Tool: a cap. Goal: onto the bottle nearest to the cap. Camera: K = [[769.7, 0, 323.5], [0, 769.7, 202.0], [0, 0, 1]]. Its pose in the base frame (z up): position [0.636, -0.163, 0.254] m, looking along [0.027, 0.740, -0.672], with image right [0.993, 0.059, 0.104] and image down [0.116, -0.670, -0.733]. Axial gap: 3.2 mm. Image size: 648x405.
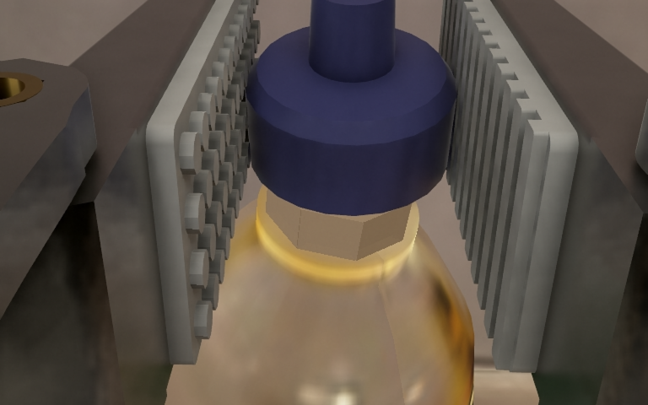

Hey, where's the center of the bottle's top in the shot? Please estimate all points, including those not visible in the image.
(345, 168)
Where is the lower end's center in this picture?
(348, 149)
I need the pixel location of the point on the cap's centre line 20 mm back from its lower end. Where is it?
(353, 3)
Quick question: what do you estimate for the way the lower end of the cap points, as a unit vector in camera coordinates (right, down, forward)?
[0.00, 0.75, 0.66]
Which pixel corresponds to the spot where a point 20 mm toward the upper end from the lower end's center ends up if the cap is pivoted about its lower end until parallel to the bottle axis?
(371, 6)
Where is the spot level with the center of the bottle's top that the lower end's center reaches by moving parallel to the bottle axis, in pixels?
(345, 169)
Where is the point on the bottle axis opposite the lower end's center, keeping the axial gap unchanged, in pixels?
(348, 149)
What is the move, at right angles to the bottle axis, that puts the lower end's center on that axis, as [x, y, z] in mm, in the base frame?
[0.0, 0.1, 0.0]
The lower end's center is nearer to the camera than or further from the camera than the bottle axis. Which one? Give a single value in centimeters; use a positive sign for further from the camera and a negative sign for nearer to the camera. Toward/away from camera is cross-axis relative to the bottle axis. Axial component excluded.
-0.01
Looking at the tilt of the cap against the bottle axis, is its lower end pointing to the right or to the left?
Right
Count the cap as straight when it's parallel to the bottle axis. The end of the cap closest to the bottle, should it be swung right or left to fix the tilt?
It should be swung left.
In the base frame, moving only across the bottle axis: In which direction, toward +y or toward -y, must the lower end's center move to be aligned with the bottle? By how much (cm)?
+y, 0.01 cm
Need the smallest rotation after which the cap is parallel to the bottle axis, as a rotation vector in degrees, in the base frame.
[1, 6, 0]
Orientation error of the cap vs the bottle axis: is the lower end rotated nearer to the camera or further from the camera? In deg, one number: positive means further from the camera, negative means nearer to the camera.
-1
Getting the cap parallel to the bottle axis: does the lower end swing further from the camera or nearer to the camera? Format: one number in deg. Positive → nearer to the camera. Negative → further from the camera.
-1
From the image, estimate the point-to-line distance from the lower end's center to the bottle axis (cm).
0.01 cm
